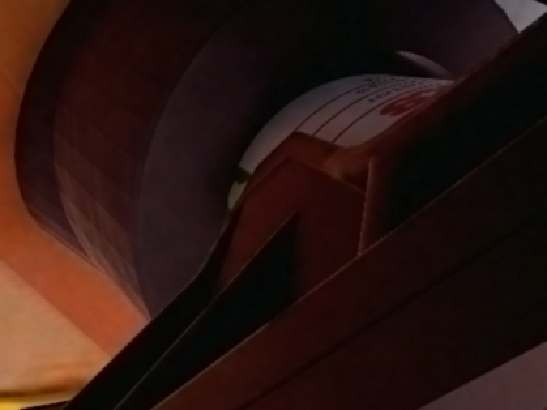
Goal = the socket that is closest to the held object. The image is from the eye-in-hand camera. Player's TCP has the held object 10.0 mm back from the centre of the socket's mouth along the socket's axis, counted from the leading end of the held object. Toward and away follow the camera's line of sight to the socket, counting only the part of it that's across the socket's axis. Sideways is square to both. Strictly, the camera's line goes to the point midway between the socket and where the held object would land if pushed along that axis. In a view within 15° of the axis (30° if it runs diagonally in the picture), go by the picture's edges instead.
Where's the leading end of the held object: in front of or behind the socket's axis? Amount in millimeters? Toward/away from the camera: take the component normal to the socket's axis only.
5 mm in front
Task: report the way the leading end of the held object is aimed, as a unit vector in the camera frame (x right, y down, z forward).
[-0.45, -0.21, 0.87]
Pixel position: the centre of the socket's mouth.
x=376, y=202
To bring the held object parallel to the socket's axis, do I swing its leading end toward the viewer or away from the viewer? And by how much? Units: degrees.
14 deg toward
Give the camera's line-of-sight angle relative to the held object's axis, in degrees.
25
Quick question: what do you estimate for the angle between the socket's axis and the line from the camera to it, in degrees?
38
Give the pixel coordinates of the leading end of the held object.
x=375, y=227
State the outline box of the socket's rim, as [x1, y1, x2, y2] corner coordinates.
[234, 50, 489, 340]
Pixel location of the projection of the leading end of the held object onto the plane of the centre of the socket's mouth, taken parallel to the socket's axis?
x=351, y=213
